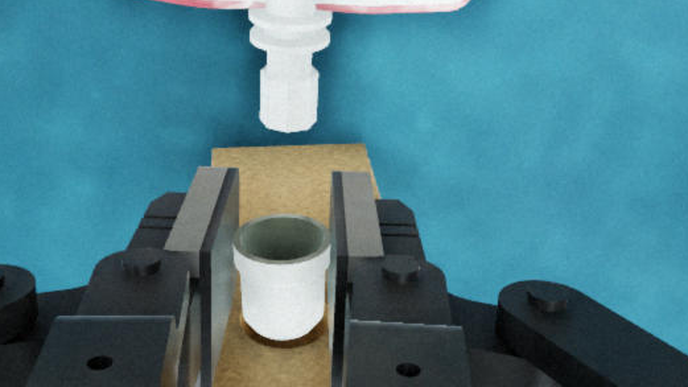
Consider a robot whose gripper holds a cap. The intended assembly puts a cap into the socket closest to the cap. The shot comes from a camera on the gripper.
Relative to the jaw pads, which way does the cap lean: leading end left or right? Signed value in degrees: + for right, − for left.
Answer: +1
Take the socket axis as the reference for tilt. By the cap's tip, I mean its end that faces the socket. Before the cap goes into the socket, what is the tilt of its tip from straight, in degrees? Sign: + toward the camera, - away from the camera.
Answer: +4°
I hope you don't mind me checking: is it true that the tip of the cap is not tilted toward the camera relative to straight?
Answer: No
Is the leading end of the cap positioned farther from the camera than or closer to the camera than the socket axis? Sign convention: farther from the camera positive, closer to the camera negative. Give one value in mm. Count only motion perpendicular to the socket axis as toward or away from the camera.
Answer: -2.3
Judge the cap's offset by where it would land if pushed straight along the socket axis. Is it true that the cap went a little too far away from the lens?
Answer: No
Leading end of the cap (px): (283, 319)
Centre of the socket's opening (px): (285, 316)
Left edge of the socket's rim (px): (238, 317)
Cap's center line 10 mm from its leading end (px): (283, 271)
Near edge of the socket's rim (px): (286, 348)
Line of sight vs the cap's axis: 54°
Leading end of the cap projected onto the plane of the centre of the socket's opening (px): (283, 325)
